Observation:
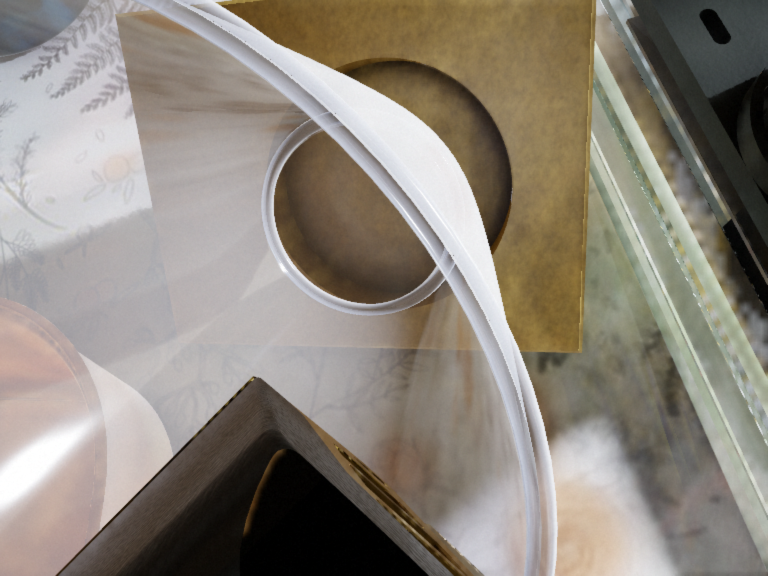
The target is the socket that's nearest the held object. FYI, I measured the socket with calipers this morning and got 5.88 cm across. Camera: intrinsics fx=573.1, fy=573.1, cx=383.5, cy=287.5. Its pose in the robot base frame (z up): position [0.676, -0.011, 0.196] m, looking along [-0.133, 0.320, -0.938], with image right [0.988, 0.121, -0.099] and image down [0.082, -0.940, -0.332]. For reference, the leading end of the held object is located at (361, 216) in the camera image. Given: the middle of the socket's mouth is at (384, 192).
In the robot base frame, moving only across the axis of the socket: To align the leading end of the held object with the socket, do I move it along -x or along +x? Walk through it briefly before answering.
Move right ≈ 4.8 mm, along [1.00, -0.01, 0.07]
Move toward the bottom of the picture ≈ -5.4 mm, along [0.03, -0.79, -0.62]
x: 4.8 × 1.0 + -5.4 × 0.03 = 4.6 mm
=> +x
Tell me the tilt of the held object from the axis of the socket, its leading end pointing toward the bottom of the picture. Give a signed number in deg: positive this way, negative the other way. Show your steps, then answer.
Leading end at (361, 216)
50 mm back along its center line: (272, 292)
If it were straight, that would be at (280, 281)
The difference has a component of 12.1 px toward the bottom of the picture
At about 6.14 px/mm, that's 12.1 / 6.14 = 2.0 mm
Its rear end leans asin(2.0 / 50) = 2° that way, so its leading end points toward the top of the picture
=> -2
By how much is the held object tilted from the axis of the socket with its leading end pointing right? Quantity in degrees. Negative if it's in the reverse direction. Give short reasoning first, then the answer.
Leading end at (361, 216)
50 mm back along its center line: (272, 292)
If it were straight, that would be at (280, 281)
The difference has a component of 9.6 px left
At about 6.1 px/mm, that's 9.6 / 6.1 = 1.6 mm
Its rear end leans asin(1.6 / 50) = 2° that way, so its leading end points right
=> 2
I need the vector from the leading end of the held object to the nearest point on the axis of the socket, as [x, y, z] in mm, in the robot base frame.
[4.6, 4.2, 3.6]
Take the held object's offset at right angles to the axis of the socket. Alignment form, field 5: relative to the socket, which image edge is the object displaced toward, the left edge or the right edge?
Left edge
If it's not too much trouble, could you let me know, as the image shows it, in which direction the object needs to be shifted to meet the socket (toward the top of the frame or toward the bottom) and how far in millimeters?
Toward the top of the frame, 5.4 mm
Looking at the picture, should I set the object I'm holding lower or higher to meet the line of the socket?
higher
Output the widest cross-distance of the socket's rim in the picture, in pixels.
253 px
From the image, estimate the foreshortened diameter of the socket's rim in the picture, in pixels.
243 px
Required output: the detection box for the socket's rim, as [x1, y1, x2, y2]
[267, 57, 512, 309]
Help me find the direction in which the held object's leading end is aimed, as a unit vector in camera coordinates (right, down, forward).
[0.24, -0.35, 0.91]
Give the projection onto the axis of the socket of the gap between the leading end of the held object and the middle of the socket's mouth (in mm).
3.1 mm
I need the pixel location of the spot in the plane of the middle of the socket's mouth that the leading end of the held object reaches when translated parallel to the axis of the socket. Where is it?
(364, 214)
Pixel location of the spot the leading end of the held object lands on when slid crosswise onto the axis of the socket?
(381, 194)
